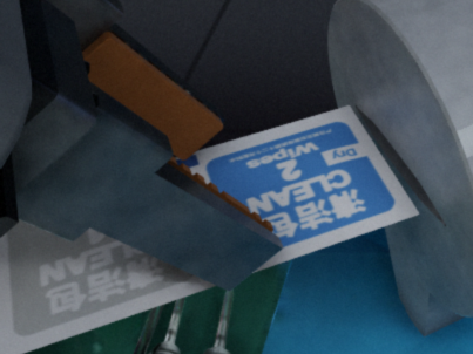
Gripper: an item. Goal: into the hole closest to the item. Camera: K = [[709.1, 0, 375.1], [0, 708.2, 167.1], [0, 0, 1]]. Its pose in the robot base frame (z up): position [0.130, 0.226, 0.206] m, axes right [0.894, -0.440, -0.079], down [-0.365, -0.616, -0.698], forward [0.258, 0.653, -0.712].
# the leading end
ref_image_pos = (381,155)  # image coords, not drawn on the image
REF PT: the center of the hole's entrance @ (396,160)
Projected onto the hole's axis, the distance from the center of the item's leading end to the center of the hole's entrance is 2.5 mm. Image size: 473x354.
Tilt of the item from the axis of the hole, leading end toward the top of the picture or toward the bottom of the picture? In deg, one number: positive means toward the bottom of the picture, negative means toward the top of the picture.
4
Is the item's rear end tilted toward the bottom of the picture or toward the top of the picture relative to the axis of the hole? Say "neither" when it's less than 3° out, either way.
Up
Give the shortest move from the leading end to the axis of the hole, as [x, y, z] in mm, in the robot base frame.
[0.0, -3.7, -0.1]
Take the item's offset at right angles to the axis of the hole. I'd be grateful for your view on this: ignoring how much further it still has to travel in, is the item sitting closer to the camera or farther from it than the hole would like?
farther
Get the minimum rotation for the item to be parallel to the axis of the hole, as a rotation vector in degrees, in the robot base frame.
[0, -3, 3]
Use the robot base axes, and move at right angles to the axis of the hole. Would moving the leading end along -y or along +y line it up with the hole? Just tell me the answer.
-y
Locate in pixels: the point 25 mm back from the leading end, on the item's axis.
(289,185)
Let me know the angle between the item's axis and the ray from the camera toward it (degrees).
74
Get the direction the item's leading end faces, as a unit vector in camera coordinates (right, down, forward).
[0.92, -0.30, 0.26]
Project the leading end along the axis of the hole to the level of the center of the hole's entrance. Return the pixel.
(390,151)
